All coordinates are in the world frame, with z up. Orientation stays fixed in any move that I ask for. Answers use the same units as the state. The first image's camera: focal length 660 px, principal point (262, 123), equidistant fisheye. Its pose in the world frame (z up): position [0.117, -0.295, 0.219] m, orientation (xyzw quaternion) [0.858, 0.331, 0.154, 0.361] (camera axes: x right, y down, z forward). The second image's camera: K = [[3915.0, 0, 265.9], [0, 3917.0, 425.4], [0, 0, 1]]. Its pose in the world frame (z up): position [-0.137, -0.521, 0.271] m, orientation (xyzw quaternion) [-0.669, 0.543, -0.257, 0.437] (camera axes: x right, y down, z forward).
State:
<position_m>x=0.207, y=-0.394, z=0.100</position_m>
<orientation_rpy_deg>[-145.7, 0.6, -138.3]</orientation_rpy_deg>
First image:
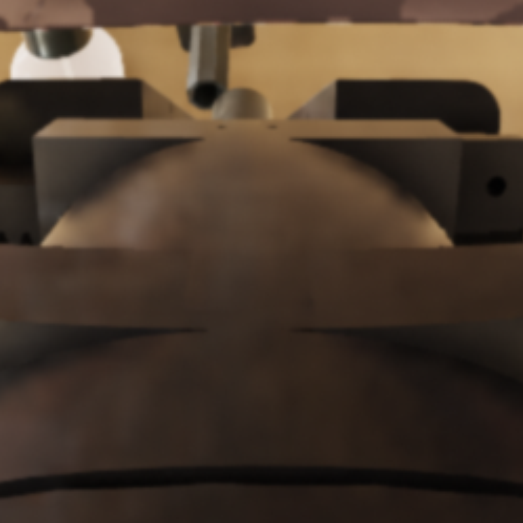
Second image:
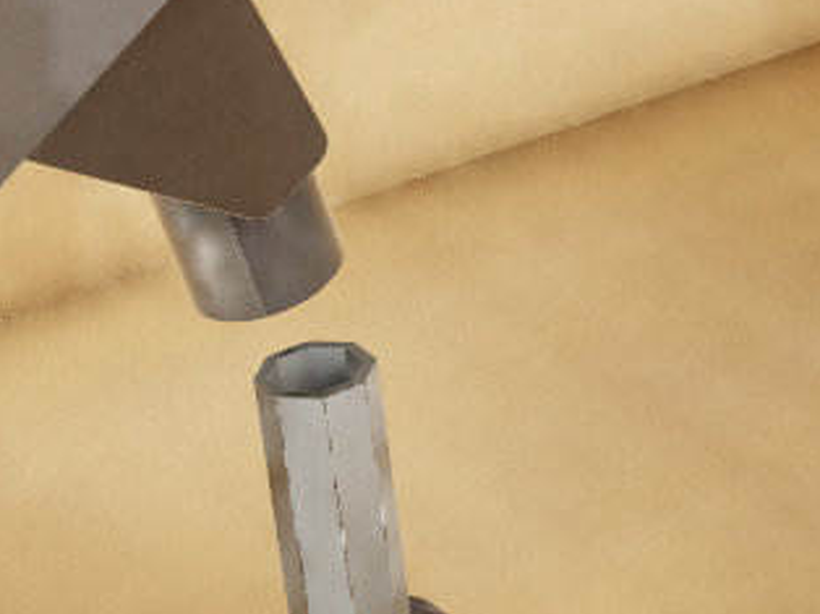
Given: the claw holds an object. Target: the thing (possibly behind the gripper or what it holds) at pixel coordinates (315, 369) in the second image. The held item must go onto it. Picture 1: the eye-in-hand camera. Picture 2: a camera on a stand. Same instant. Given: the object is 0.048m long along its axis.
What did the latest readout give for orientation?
[-145.7, 0.6, -138.3]
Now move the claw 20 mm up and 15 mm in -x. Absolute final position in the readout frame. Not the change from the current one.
x=0.192, y=-0.394, z=0.120
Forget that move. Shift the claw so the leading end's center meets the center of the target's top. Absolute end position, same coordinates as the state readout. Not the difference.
x=0.199, y=-0.401, z=0.093
